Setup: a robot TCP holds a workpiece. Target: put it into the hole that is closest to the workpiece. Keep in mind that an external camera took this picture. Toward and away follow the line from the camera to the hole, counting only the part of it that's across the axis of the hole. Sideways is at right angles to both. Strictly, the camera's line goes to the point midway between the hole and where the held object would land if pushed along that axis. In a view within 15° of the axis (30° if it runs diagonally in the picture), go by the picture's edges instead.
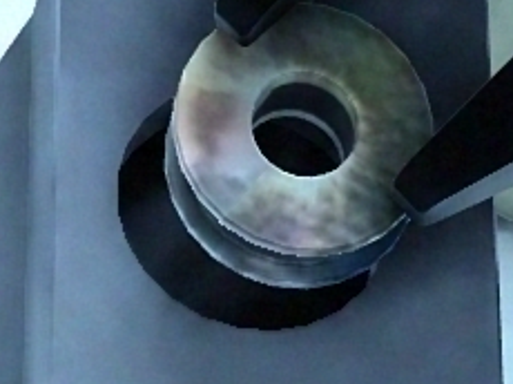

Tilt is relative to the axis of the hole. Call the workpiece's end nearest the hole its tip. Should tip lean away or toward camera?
toward
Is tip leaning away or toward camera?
away
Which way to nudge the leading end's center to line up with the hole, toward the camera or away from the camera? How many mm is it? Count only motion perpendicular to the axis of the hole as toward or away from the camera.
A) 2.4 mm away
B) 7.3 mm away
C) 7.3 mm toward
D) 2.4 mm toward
D
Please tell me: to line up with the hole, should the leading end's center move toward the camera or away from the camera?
toward
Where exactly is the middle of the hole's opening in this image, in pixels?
(253, 203)
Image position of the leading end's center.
(289, 165)
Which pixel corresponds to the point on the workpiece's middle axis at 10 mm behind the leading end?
(313, 130)
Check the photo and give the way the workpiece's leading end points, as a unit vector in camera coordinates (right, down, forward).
[-0.09, 0.31, 0.95]
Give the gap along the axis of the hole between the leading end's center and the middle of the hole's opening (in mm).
4.8 mm
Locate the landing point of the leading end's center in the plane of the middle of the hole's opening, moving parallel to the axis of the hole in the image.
(279, 189)
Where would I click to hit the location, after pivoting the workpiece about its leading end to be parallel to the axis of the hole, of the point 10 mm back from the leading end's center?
(313, 114)
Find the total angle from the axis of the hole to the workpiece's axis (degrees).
9°
